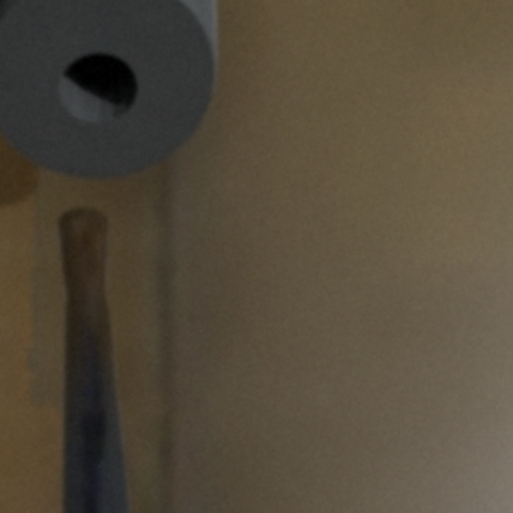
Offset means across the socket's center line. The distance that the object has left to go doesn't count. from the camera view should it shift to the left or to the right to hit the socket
to the right

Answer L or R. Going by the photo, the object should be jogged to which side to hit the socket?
R

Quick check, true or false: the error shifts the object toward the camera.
False
